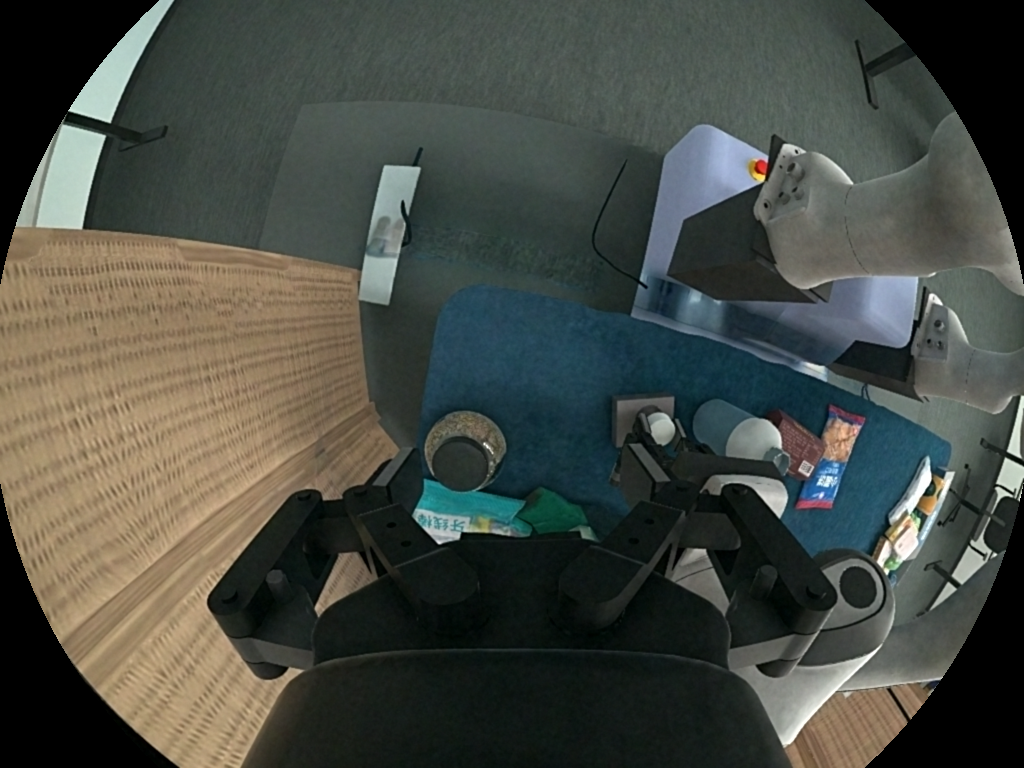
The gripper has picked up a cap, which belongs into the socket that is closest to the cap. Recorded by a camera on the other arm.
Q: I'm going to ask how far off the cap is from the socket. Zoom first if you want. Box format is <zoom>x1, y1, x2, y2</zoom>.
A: <zoom>600, 370, 700, 470</zoom>
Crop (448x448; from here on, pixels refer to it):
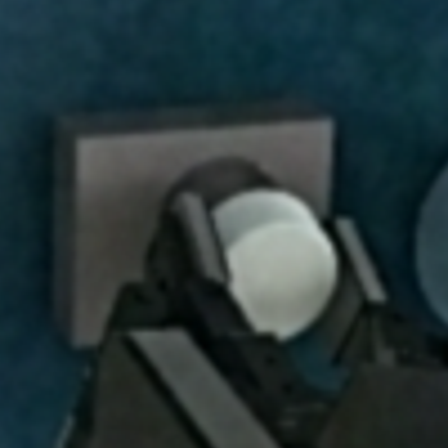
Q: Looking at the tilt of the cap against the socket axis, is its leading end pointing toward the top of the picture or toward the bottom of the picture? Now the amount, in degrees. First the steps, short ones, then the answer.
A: Leading end at (253, 251)
10 mm back along its center line: (263, 271)
If it were straight, that would be at (266, 264)
The difference has a component of 7.5 px toward the bottom of the picture
At about 3.74 px/mm, that's 7.5 / 3.74 = 2.0 mm
Its back end leans asin(2.0 / 10) = 12° that way, so its leading end points toward the top of the picture
Answer: 12° up
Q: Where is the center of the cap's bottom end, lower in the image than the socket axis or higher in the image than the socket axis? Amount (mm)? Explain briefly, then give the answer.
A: Leading end at (253, 251), socket at (221, 225)
Gap along the axis ≈ 19.1 mm
Pushed straight in, it lands at (228, 228)
Its miss has a component of 3.8 px toward the bottom of the picture
Scale that way ≈ 3.55 px/mm
Offset = 3.8 / 3.55 = 1.1 mm
Answer: 1.1 mm lower
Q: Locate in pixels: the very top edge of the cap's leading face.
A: (264, 190)
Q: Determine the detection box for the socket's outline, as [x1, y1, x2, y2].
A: [155, 156, 285, 292]
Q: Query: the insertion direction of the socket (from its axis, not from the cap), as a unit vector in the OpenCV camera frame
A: [0.02, -0.21, 0.98]
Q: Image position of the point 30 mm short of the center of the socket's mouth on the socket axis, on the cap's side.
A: (260, 261)
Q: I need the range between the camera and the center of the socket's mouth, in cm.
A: 44.5 cm
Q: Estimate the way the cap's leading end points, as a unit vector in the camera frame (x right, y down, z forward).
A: [0.08, -0.40, 0.91]
